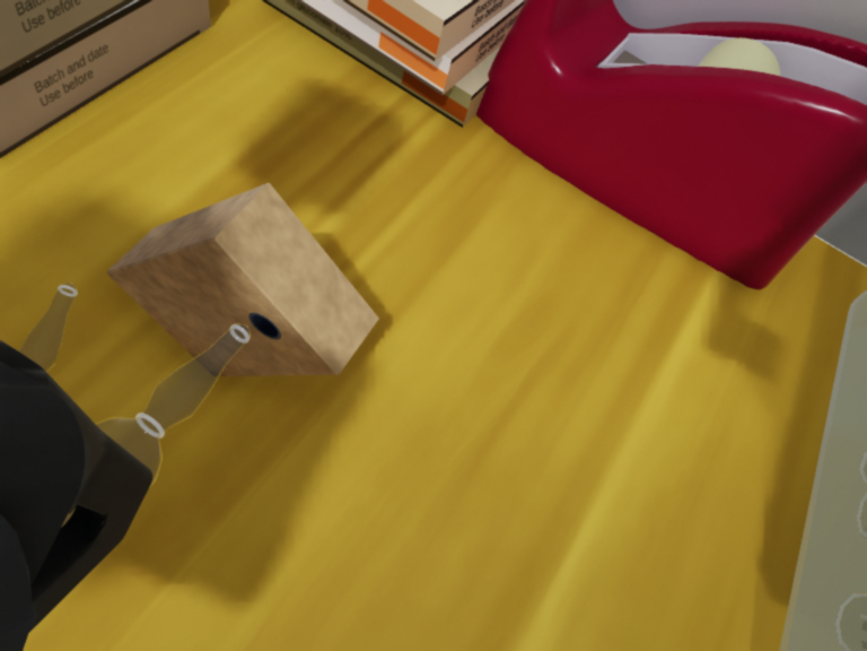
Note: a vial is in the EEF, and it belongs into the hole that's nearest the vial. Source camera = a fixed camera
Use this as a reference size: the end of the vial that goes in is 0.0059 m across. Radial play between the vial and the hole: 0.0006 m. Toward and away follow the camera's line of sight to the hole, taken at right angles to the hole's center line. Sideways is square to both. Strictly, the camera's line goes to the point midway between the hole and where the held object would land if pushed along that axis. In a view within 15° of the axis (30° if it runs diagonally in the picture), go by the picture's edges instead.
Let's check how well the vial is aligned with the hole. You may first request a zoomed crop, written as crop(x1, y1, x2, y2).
crop(140, 270, 310, 440)
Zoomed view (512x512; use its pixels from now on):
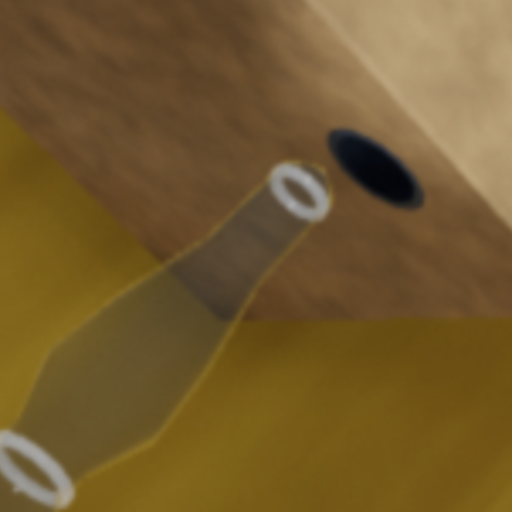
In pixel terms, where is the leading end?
(323, 167)
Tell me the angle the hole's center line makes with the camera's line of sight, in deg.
67°
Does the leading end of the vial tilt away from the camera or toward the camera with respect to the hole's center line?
Away
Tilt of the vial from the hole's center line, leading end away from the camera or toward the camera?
Away
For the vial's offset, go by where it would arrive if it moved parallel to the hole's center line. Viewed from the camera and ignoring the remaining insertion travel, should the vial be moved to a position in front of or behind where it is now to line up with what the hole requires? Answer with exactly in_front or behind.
in_front
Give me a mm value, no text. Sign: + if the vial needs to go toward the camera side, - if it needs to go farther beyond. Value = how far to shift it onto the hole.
3.3
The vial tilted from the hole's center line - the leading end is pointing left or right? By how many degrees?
Right, 3°
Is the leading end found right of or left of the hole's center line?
Left
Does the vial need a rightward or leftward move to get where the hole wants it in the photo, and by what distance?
Rightward, 3.1 mm
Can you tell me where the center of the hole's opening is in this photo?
(375, 169)
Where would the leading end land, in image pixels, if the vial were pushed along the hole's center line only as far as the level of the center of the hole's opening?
(332, 157)
